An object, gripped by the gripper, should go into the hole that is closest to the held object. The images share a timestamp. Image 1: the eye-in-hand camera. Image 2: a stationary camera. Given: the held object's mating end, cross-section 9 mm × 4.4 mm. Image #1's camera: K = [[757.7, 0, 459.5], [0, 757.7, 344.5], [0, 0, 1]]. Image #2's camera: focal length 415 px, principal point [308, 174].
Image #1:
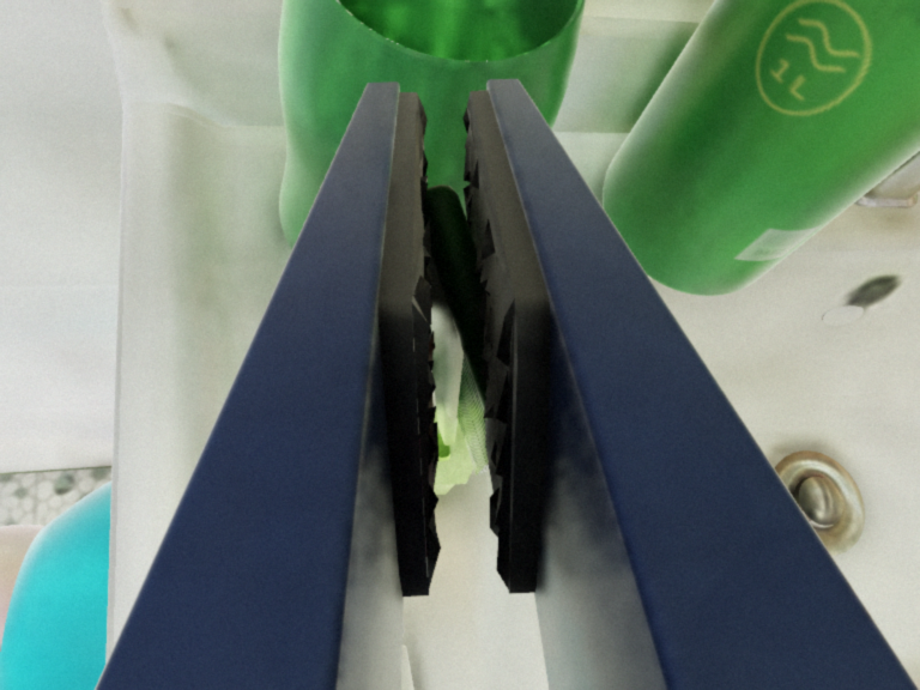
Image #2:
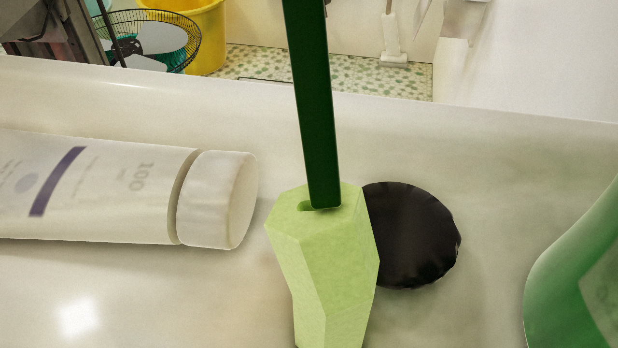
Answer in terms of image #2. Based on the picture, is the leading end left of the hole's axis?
no
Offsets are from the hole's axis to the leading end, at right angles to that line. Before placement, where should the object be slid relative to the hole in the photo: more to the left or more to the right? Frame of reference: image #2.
It should be slid more to the left.
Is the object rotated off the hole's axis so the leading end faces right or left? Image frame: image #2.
left
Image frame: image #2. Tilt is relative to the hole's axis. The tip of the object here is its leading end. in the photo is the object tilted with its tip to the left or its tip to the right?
left
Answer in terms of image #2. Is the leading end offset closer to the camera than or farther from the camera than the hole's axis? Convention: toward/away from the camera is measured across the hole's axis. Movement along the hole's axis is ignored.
closer
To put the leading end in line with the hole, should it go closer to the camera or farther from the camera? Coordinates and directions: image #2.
farther
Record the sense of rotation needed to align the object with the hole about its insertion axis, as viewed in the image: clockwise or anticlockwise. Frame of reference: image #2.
clockwise
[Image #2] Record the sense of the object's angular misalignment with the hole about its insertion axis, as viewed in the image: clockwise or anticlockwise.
anticlockwise
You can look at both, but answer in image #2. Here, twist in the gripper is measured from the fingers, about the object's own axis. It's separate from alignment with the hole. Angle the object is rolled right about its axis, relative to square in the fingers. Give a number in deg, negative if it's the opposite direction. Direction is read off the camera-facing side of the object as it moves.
16
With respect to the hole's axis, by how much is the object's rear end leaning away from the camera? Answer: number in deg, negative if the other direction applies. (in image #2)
-5
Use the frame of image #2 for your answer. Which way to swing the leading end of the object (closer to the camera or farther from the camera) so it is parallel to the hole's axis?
closer
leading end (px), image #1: [446, 433]
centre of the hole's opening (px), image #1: [442, 447]
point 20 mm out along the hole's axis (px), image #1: [441, 452]
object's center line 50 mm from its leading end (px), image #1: [446, 417]
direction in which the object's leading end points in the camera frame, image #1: [-0.02, 0.21, 0.98]
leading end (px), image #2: [326, 205]
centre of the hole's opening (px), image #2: [312, 205]
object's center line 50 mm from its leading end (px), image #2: [306, 28]
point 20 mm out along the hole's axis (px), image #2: [294, 146]
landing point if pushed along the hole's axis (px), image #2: [327, 208]
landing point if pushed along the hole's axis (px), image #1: [446, 433]
